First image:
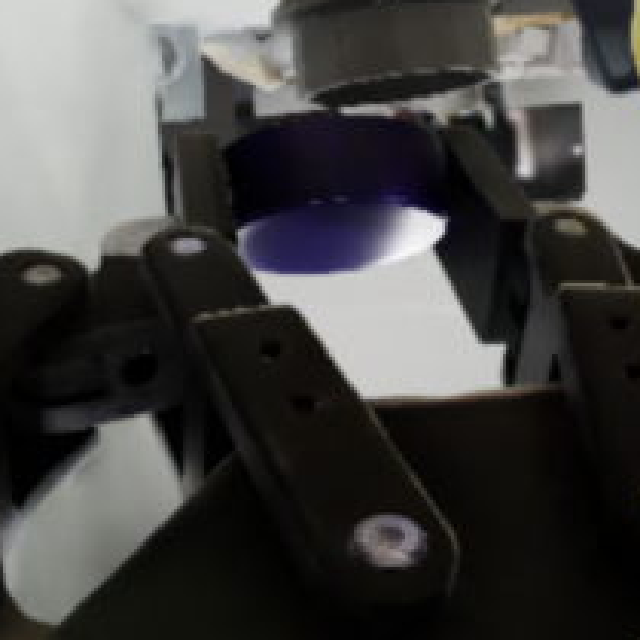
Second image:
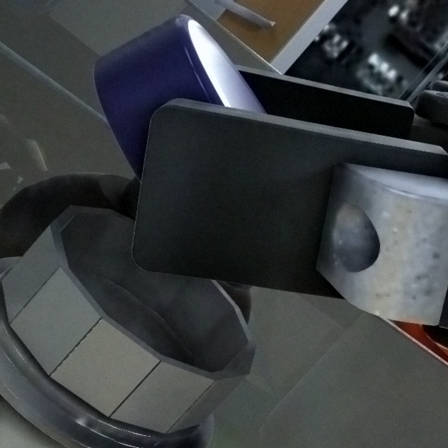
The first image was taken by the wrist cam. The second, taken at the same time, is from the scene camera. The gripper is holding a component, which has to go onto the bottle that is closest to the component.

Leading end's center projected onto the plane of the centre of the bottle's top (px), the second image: [133, 226]
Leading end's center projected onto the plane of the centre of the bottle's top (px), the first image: [319, 103]
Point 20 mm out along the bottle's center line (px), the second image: [251, 187]
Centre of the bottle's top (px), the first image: [399, 89]
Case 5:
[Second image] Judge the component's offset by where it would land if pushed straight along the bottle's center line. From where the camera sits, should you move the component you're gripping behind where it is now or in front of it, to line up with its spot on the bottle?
In front
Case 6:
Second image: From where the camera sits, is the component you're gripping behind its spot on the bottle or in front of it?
Behind
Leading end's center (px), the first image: [326, 164]
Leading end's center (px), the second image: [177, 176]
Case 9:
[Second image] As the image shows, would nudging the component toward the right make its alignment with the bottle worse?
No
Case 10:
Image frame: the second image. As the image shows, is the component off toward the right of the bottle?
No
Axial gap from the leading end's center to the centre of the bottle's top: 1.05 cm
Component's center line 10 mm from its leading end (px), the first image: [331, 218]
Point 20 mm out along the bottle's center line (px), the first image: [414, 209]
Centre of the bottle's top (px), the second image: [160, 289]
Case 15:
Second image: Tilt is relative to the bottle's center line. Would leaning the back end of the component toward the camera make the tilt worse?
No
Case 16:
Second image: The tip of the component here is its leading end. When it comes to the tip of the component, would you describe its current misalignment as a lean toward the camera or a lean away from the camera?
Toward
